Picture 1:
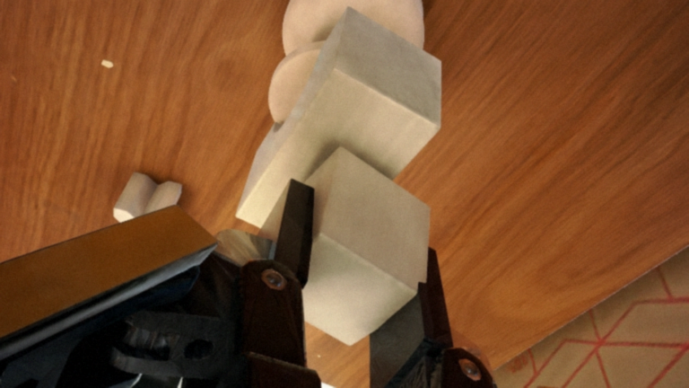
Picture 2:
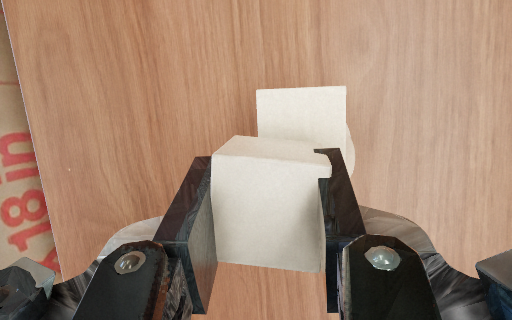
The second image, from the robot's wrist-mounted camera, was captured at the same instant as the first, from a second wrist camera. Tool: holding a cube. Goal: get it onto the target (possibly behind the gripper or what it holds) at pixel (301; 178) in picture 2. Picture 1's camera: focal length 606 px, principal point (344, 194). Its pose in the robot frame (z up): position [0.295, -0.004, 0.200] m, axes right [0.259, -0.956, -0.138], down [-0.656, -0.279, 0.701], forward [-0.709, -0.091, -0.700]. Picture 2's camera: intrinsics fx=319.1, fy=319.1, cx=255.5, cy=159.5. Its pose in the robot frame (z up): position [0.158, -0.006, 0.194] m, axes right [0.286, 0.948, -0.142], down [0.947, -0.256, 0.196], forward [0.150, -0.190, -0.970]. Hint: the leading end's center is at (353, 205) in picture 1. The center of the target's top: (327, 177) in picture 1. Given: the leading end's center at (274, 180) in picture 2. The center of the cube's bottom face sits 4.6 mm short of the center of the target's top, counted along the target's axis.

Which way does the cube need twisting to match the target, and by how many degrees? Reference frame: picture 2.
Counterclockwise, 7°
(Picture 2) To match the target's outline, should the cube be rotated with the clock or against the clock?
against
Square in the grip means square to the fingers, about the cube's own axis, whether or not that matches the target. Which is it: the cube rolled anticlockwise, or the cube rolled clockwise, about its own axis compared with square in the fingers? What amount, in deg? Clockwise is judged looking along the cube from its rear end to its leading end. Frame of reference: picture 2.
clockwise, 8°
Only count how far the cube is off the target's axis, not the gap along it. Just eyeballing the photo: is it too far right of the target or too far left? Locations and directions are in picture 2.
It's too far left.
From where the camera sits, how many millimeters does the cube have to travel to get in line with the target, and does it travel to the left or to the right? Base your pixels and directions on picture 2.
9 mm, to the right
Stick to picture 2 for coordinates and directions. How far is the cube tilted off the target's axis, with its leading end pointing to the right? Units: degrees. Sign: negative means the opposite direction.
-2
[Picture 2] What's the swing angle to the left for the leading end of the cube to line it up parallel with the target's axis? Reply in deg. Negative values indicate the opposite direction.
-2
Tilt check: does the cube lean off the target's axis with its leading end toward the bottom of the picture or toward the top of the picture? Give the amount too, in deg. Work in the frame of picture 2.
up, 1°
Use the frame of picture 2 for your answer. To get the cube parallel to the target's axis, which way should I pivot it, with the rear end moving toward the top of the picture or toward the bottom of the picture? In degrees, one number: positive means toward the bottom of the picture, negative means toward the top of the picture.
-1
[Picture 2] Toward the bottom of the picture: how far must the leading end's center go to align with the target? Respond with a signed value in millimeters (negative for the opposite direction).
0
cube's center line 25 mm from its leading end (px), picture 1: (337, 280)
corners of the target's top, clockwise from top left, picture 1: (332, 67), (442, 128), (322, 258), (233, 217)
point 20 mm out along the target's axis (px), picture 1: (313, 234)
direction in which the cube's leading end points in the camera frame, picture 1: [0.16, -0.67, 0.72]
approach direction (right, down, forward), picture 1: [0.14, -0.70, 0.70]
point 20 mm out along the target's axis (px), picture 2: (301, 195)
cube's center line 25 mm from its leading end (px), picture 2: (269, 207)
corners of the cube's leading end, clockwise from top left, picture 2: (234, 134), (323, 142), (313, 224), (229, 215)
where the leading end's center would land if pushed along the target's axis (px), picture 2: (275, 177)
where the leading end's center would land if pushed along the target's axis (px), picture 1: (355, 193)
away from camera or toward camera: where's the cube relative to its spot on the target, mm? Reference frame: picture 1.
away from camera, 4 mm
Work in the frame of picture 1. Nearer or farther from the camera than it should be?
farther
